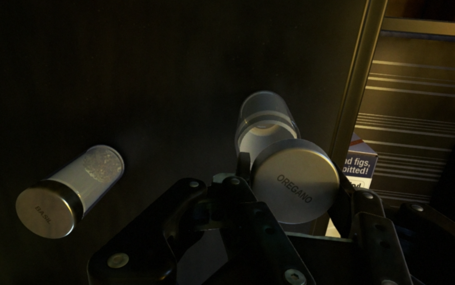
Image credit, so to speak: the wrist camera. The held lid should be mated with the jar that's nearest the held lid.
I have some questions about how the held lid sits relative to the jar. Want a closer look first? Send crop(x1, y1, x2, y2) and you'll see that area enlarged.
crop(210, 70, 370, 230)
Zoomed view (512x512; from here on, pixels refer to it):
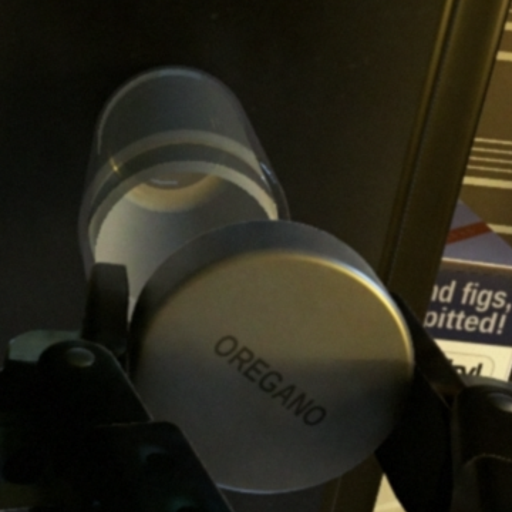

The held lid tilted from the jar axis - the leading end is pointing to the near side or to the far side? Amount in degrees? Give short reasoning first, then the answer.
If it were straight, the held lid would be seen about 29° from end-on
It's seen about 30° from end-on
Its back end leans 30 - 29 = 1° to the far side, so its leading end points to the near side
Answer: 1° to the near side

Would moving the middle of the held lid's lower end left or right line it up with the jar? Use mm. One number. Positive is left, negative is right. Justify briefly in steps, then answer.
Leading end at [257, 339], jar at [183, 236]
Gap along the axis ≈ 31.8 mm
Pushed straight on, it lands at [237, 265]
Its miss has a component of 46.7 px right
Scale that way ≈ 4.9 px/mm
Offset = 46.7 / 4.9 = 9.5 mm
Answer: 9.5

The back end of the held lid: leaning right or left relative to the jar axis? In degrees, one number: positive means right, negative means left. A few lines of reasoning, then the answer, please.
Leading end at [257, 339]
10 mm back along its center line: [266, 368]
If it were straight, that would be at [265, 368]
The difference has a component of 1.4 px right
At about 6.28 px/mm, that's 1.4 / 6.28 = 0.2 mm
Its back end leans asin(0.2 / 10) = 1° that way, so its leading end points left
Answer: 1

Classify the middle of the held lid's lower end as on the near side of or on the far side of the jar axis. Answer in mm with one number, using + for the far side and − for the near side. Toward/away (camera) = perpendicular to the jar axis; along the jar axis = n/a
8.8

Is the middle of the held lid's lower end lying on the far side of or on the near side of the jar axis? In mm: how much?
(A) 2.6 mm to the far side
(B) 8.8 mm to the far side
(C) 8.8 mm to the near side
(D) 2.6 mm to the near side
B
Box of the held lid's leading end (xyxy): [128, 218, 389, 447]
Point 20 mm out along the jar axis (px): [189, 276]
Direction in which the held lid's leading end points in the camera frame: [0.06, -0.37, 0.93]
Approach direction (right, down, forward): [0.09, -0.36, 0.93]
